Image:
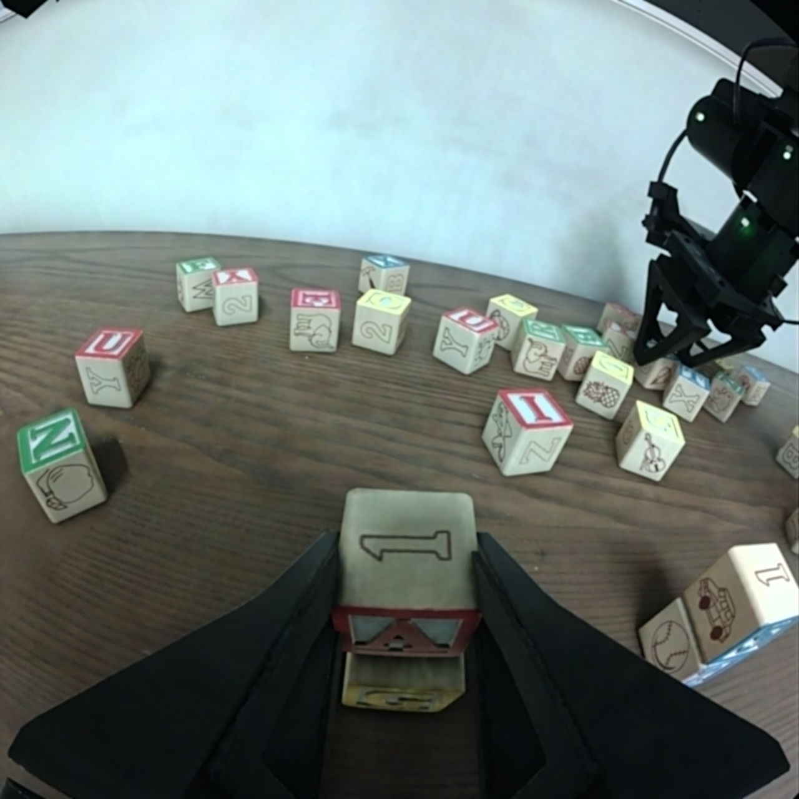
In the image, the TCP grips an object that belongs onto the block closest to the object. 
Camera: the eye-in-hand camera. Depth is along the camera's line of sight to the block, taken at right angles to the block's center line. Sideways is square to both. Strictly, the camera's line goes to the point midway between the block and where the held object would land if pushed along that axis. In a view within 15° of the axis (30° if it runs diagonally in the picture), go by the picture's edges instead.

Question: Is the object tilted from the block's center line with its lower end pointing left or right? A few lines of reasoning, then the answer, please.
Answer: Lower end at [403, 604]
30 mm back along its center line: [409, 544]
If it were straight, that would be at [428, 544]
The difference has a component of 16.6 px left
At about 4.77 px/mm, that's 16.6 / 4.77 = 3.5 mm
Its top leans asin(3.5 / 30) = 7° that way, so its lower end points right
Final answer: Right

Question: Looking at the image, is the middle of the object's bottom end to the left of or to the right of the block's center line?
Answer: Left

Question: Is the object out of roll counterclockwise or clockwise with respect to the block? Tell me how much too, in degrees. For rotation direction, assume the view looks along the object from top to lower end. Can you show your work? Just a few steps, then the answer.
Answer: Across its lower end, its midline runs from [348, 600] to [457, 605]
Matched to the block, that would run from [348, 600] to [457, 605]
So it's rolled about 0°
Final answer: 0°

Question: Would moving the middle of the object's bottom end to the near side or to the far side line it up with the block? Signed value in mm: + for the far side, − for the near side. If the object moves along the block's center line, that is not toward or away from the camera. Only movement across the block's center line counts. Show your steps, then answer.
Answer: Lower end at [403, 604], block at [410, 635]
Gap along the axis ≈ 4.1 mm
Pushed straight on, it lands at [400, 610]
Its miss has a component of 19.5 px to the far side
Scale that way ≈ 3.26 px/mm
Offset = 19.5 / 3.26 = 6.0 mm
Final answer: -6.0

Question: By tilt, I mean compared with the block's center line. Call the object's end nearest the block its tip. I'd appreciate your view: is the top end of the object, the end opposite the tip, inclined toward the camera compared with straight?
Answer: Yes

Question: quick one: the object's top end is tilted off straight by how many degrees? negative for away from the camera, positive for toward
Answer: +4°
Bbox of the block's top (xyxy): [349, 580, 465, 691]
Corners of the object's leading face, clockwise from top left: [354, 554], [454, 558], [459, 657], [342, 652]
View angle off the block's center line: 24°
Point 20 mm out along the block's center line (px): [427, 605]
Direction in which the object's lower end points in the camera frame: [-0.04, 0.80, 0.60]
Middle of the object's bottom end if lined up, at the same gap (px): [413, 630]
